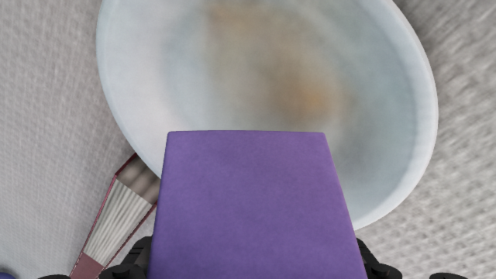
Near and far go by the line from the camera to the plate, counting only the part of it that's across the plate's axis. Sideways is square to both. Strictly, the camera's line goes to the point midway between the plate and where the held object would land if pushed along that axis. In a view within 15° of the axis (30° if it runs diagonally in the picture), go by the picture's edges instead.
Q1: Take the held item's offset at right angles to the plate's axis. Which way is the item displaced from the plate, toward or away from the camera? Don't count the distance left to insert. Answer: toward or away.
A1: away
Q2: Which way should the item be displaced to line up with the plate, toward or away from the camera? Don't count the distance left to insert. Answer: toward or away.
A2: toward
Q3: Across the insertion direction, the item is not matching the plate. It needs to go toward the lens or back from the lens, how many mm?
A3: Toward the lens, 7.3 mm.
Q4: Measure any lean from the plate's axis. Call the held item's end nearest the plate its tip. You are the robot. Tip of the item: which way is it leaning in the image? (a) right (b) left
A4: b
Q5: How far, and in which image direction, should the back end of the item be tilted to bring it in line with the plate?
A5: 26° to the left
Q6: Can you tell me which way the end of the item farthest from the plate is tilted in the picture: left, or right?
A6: Right
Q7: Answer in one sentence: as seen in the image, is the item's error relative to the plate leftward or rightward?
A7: Its error is rightward.
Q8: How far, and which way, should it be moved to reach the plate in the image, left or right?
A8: 16.5 mm left
